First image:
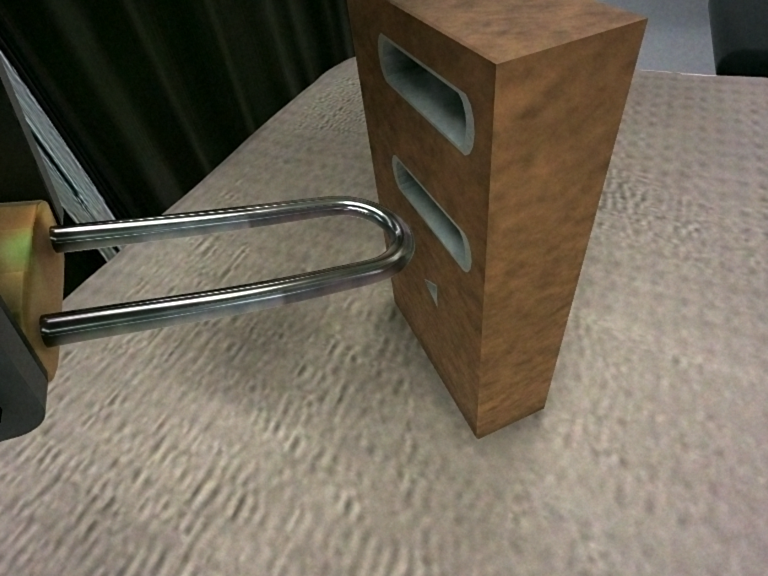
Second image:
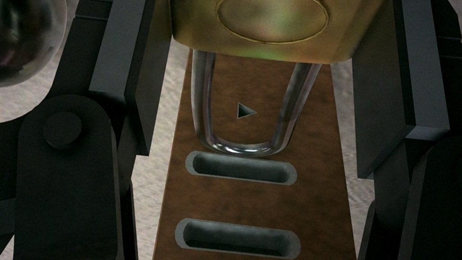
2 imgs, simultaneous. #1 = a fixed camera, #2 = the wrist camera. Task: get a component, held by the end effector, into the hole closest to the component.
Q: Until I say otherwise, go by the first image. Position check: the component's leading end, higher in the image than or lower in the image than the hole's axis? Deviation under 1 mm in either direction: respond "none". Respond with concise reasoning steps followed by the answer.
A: Leading end at (407, 227), hole at (427, 208)
Gap along the axis ≈ 6.0 mm
Pushed straight in, it lands at (430, 218)
Its miss has a component of 10.3 px toward the bottom of the picture
Scale that way ≈ 4.31 px/mm
Offset = 10.3 / 4.31 = 2.4 mm
Answer: lower
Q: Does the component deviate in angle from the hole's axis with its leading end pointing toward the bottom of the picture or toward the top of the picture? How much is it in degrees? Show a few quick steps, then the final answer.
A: Leading end at (407, 227)
50 mm back along its center line: (173, 261)
If it were straight, that would be at (192, 305)
The difference has a component of 45.9 px toward the top of the picture
At about 5.06 px/mm, that's 45.9 / 5.06 = 9.1 mm
Its tail end leans asin(9.1 / 50) = 10° that way, so its leading end points toward the bottom of the picture
Answer: down, 10 deg
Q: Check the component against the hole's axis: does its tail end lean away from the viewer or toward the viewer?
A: toward
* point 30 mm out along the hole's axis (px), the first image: (305, 252)
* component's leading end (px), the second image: (239, 153)
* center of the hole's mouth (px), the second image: (241, 167)
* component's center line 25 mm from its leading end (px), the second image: (246, 122)
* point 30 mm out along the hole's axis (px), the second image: (254, 111)
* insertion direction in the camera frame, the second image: [-0.12, 0.65, 0.75]
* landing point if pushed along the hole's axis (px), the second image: (237, 163)
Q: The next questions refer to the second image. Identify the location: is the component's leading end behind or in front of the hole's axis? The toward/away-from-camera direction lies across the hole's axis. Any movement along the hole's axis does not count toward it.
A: behind
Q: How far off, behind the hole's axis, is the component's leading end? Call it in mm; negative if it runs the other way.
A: 1.6
